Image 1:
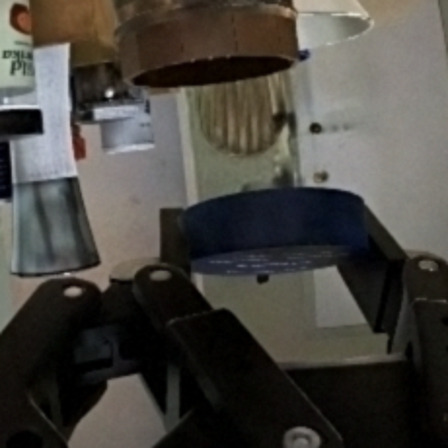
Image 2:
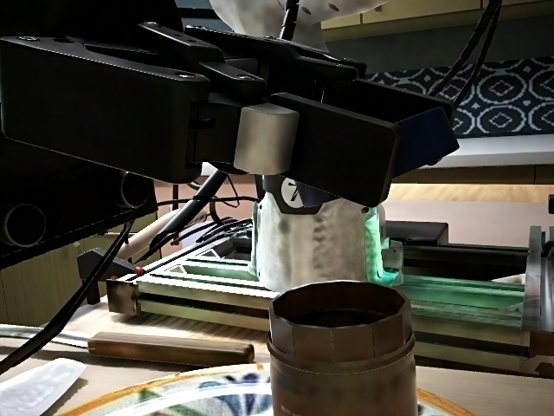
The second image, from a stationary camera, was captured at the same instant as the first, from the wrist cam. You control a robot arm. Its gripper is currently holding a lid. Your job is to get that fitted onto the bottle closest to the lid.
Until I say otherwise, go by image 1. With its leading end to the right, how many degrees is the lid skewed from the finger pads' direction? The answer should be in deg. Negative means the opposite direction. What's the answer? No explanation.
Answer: -1
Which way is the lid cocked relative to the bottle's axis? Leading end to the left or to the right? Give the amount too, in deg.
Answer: Right, 1°
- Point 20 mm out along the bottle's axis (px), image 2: (334, 238)
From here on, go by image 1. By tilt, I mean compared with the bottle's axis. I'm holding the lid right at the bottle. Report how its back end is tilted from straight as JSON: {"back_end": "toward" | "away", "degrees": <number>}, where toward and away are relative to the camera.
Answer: {"back_end": "toward", "degrees": 19}
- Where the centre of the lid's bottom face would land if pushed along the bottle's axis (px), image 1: (256, 75)
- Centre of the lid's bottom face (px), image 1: (271, 213)
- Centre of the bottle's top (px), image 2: (337, 300)
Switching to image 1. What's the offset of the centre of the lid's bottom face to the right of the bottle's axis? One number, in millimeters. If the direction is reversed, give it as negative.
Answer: 11.4
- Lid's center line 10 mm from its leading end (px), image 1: (274, 249)
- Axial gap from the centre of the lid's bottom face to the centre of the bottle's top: 37.3 mm
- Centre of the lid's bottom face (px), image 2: (379, 177)
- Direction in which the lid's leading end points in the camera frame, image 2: [0.37, 0.93, 0.04]
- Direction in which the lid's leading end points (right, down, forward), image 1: [-0.03, -0.96, 0.27]
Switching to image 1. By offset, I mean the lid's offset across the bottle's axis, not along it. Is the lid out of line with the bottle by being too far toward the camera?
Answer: No
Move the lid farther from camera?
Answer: No
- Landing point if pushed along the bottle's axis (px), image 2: (383, 291)
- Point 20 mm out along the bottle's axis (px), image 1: (221, 153)
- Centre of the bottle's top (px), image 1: (211, 74)
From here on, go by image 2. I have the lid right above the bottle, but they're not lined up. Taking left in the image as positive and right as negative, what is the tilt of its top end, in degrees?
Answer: 19°
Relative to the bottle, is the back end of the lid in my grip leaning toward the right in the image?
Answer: No
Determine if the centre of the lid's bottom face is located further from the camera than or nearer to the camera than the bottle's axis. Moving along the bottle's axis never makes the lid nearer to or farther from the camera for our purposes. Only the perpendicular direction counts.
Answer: Further
